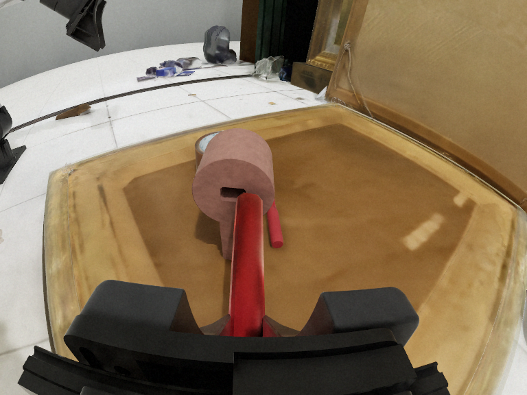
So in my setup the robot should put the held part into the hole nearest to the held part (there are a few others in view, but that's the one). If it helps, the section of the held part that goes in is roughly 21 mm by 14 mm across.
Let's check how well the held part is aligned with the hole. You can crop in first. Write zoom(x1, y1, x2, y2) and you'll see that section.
zoom(180, 150, 310, 280)
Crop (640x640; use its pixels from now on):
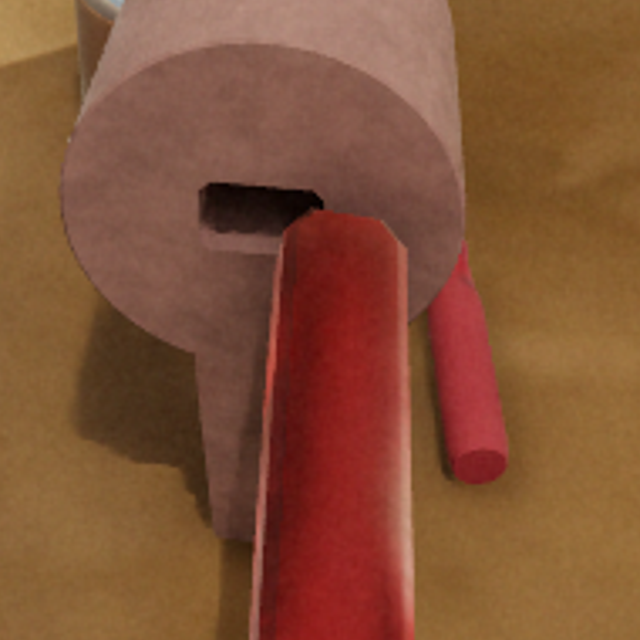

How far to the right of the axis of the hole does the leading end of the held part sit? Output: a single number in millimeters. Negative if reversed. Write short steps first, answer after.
Leading end at (340, 234), hole at (259, 220)
Gap along the axis ≈ 2.3 mm
Pushed straight in, it lands at (341, 226)
Its miss has a component of 81.7 px to the right
Scale that way ≈ 5.76 px/mm
Offset = 81.7 / 5.76 = 14.2 mm
Answer: 14.2

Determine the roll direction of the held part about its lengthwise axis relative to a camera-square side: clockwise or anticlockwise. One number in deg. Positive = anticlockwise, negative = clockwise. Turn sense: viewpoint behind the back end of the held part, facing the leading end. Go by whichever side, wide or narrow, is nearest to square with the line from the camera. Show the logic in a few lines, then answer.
Across its leading end, its midline runs from (299, 227) to (381, 241)
Square to the camera, that would run from (299, 232) to (382, 236)
So it's rolled about 10° clockwise
Answer: -10

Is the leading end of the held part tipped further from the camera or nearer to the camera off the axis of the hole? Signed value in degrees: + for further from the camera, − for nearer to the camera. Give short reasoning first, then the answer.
Leading end at (340, 234)
50 mm back along its center line: (331, 477)
If it were straight, that would be at (328, 452)
The difference has a component of 26.5 px further from the camera
At about 4.59 px/mm, that's 26.5 / 4.59 = 5.8 mm
Its back end leans asin(5.8 / 50) = 7° that way, so its leading end points nearer to the camera
Answer: -7

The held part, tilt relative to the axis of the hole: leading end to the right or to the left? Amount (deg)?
Left, 1°

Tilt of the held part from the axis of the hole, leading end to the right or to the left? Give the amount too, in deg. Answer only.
Left, 1°

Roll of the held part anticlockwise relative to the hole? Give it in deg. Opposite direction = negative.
-7

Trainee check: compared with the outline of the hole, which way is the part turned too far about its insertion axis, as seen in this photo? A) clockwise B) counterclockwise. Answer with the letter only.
A
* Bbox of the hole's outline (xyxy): [197, 180, 325, 259]
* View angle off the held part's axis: 45°
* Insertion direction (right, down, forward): [-0.01, -0.62, 0.79]
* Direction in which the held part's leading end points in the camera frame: [-0.01, -0.70, 0.71]
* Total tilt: 7°
